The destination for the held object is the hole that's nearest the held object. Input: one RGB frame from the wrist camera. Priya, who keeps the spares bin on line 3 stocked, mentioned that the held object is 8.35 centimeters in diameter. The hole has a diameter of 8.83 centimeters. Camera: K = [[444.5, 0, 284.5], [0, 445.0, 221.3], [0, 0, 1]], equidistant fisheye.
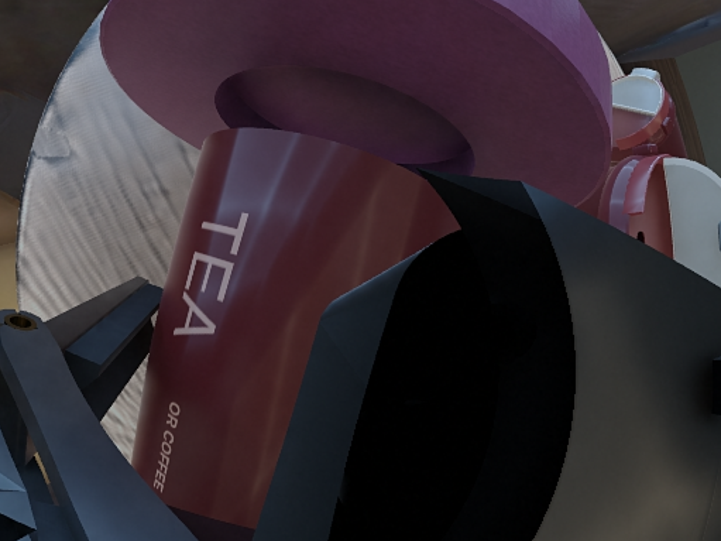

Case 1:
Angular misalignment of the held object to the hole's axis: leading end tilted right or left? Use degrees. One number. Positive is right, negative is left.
1

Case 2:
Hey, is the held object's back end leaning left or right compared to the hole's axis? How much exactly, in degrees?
Left, 1°

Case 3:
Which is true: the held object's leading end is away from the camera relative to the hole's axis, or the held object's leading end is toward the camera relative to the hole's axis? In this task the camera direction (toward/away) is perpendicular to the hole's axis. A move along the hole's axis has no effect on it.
Toward

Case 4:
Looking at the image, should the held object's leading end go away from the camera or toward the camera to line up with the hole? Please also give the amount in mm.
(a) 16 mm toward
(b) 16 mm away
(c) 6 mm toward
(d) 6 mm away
d
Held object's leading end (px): (332, 193)
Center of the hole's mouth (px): (341, 142)
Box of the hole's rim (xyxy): [214, 65, 475, 193]
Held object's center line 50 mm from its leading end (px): (280, 351)
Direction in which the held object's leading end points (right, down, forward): [0.31, -0.93, 0.18]
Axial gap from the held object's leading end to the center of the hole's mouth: 19 mm
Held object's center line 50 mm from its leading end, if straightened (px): (284, 352)
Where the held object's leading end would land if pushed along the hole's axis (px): (348, 137)
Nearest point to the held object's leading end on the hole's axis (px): (325, 196)
